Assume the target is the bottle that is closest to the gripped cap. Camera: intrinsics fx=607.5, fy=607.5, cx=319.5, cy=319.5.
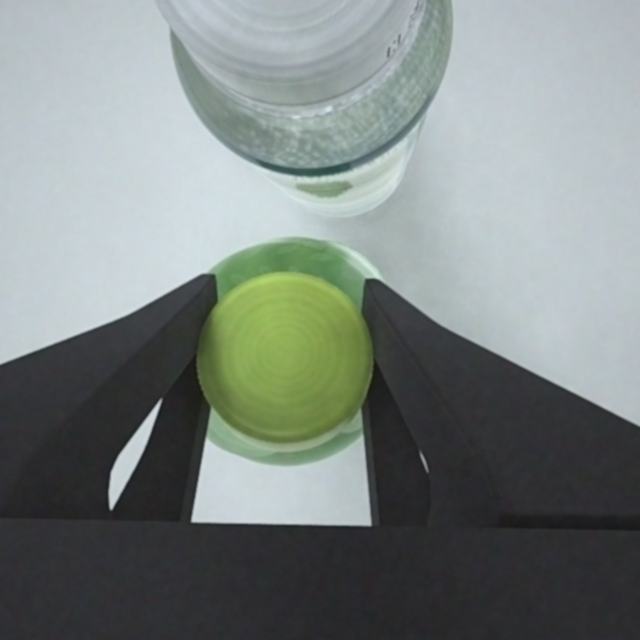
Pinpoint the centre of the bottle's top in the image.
(249, 394)

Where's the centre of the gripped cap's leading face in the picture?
(287, 368)

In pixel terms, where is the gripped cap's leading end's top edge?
(287, 290)

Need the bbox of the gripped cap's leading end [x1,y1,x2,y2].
[204, 291, 369, 451]

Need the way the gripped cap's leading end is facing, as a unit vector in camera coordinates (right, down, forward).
[-0.02, 0.30, 0.95]

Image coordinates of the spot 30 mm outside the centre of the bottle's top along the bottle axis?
(210, 442)

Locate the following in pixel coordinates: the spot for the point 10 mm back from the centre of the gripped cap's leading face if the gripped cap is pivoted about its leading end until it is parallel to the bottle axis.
(279, 379)

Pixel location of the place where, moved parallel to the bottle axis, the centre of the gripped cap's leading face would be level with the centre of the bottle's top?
(292, 360)

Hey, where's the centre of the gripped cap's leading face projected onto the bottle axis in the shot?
(241, 404)

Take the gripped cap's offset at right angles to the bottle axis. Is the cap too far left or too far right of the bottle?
right

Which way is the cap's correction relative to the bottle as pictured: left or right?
Left

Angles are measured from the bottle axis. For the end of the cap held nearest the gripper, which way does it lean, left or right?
right

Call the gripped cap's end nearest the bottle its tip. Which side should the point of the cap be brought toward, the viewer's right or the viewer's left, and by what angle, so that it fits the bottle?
The viewer's right, 5°

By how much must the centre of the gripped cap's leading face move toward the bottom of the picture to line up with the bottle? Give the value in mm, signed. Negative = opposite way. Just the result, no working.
7

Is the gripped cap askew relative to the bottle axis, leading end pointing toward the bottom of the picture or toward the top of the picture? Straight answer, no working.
down

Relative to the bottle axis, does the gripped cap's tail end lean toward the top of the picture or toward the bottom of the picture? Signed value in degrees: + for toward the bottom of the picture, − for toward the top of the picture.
-24

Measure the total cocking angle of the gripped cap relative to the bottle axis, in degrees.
25
